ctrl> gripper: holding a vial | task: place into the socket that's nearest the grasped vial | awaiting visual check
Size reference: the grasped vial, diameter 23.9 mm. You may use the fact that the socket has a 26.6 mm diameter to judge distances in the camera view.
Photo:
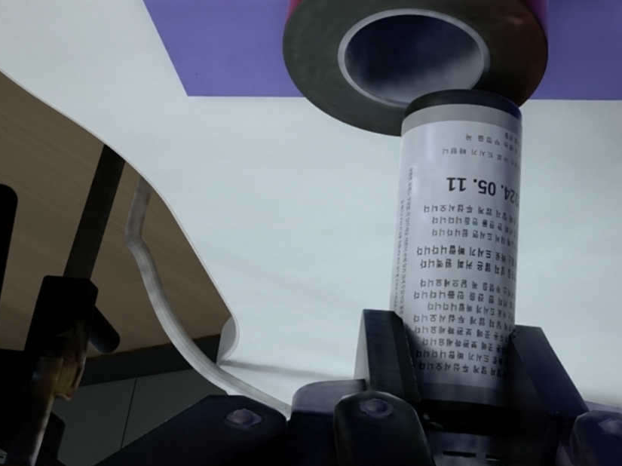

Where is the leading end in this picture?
(462, 111)

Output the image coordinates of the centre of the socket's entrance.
(413, 63)

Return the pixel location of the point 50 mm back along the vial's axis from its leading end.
(448, 358)

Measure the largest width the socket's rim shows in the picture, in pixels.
137 px

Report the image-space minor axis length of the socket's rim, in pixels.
89 px

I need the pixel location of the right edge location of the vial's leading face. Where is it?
(522, 113)

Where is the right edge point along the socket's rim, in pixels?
(482, 66)

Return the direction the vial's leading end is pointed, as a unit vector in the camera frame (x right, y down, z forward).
[0.08, -0.98, 0.20]

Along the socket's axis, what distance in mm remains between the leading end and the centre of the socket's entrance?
5 mm

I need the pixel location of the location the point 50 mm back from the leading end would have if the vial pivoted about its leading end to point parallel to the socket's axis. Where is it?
(448, 342)

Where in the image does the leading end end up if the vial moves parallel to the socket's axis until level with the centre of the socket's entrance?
(464, 91)

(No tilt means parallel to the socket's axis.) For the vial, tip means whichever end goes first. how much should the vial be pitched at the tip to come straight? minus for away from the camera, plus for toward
-13°

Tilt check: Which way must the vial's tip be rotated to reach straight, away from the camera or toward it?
The tip must be rotated 13° away from the camera.

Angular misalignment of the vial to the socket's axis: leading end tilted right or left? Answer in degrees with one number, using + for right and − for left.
-1

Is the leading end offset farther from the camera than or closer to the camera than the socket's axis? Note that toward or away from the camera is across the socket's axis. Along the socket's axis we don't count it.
Farther

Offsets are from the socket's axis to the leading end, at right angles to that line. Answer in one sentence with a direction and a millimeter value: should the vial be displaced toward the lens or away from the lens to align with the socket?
It should be displaced 8 mm toward the lens.

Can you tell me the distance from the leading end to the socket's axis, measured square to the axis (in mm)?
13 mm
